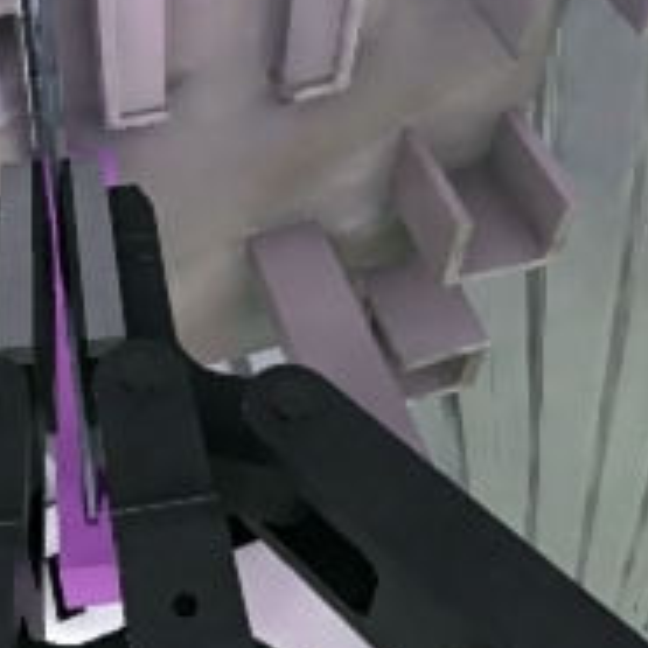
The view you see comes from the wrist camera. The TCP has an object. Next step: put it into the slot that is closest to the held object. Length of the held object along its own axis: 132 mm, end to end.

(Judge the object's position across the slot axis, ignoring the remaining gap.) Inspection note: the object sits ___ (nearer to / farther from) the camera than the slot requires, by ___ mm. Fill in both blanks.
Nearer to, 6 mm

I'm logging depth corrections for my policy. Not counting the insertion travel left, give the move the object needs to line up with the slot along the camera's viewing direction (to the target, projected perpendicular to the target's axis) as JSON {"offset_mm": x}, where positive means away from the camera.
{"offset_mm": 6}

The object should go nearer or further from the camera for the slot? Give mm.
Further, 6 mm.

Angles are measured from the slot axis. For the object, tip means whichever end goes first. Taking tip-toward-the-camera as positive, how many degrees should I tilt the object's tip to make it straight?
-22 degrees
